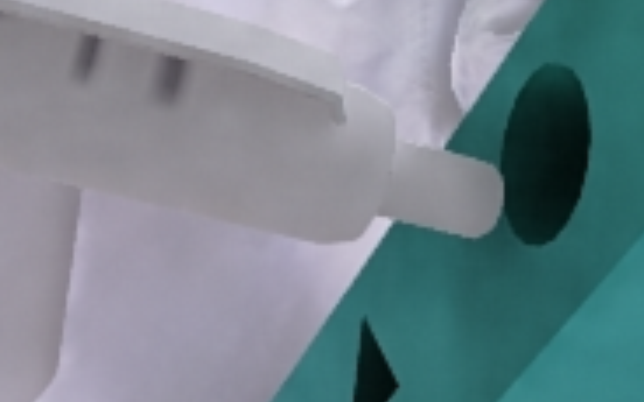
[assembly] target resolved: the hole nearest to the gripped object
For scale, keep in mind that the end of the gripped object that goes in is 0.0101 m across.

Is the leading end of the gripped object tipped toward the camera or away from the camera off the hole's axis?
Toward
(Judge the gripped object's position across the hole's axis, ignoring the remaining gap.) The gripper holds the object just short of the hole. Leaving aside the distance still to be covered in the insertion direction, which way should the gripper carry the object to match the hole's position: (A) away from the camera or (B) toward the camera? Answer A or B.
B
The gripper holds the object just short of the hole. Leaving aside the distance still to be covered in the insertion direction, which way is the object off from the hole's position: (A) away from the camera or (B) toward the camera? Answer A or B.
A
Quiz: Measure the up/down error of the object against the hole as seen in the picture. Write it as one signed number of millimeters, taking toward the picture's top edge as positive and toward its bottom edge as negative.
-3.7 mm
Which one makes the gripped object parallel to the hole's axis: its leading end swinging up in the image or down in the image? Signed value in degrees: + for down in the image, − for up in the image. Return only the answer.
-5
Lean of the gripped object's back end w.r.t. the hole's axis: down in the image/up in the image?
Up
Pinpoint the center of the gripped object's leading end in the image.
(490, 202)
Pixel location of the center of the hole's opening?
(542, 151)
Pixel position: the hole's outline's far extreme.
(502, 147)
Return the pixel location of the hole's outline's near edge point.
(589, 157)
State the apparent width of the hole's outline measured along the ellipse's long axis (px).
184
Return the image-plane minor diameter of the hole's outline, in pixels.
86
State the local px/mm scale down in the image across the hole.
15.9
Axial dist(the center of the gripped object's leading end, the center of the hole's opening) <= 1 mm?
Yes
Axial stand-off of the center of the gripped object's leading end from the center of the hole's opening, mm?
0.7 mm
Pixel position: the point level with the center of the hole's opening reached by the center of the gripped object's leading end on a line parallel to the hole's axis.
(499, 204)
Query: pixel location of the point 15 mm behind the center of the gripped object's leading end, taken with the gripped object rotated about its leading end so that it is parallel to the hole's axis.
(281, 170)
